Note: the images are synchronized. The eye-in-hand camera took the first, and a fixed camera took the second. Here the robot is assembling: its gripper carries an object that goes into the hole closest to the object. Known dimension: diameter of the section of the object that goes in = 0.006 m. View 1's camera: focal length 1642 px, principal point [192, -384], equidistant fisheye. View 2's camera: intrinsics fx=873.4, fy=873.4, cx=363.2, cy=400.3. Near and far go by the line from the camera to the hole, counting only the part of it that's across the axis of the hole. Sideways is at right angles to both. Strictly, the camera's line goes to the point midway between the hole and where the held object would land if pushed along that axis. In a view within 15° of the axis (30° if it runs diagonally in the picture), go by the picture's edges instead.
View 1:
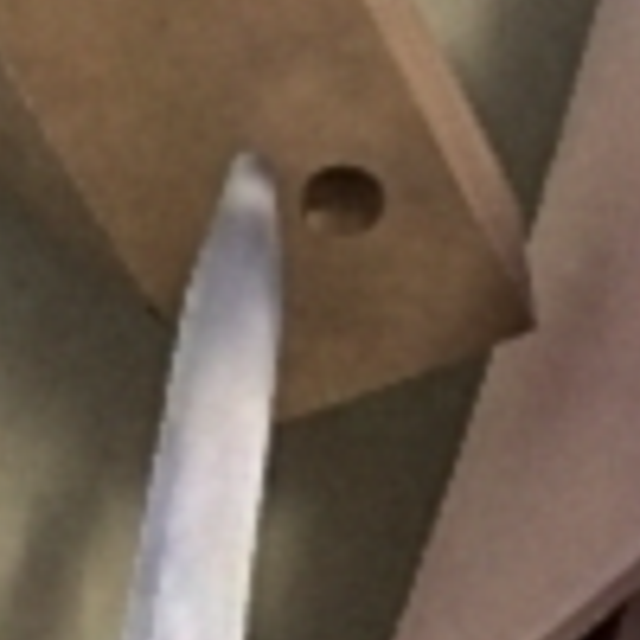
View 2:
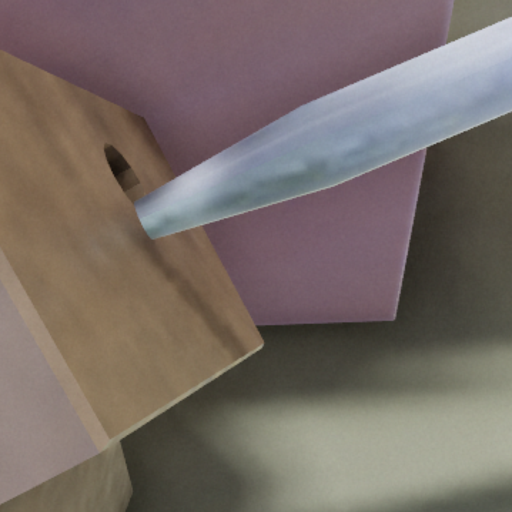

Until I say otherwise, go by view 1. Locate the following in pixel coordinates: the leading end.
[252, 169]
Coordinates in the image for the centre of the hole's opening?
[342, 201]
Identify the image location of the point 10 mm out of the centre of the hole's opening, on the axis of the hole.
[340, 274]
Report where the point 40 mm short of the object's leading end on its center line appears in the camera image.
[198, 590]
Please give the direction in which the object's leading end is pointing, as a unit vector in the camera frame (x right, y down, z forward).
[0.11, -0.33, 0.94]
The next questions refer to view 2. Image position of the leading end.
[143, 221]
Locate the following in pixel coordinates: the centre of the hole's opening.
[128, 179]
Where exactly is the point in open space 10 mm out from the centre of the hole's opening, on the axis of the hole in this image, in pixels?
[229, 122]
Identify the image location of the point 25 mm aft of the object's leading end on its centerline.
[433, 93]
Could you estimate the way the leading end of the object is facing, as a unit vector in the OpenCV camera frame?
[-0.92, 0.40, 0.02]
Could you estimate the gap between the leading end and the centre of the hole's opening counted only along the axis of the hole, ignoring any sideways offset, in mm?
1 mm
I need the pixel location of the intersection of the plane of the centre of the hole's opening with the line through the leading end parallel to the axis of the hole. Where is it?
[132, 227]
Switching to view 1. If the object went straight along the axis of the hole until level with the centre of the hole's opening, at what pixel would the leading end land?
[253, 161]
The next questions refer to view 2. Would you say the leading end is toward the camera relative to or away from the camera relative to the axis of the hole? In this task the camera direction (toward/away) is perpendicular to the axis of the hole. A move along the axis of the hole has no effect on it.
Toward
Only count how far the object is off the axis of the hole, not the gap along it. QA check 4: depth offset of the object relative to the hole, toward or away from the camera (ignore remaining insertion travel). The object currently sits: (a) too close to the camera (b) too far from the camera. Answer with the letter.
a
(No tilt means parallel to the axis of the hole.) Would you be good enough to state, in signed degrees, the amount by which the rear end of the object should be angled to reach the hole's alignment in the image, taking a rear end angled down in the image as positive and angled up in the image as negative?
-5°
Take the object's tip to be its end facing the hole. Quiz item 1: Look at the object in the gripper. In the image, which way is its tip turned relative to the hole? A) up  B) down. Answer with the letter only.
A
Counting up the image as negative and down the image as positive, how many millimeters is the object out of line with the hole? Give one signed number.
+3 mm
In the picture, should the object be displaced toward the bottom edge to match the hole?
No
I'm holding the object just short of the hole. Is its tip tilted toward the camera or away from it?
Toward the camera.
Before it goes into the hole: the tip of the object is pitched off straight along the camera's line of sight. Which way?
Toward the lens
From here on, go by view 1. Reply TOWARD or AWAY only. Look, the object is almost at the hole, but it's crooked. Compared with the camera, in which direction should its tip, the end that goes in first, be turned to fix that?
AWAY
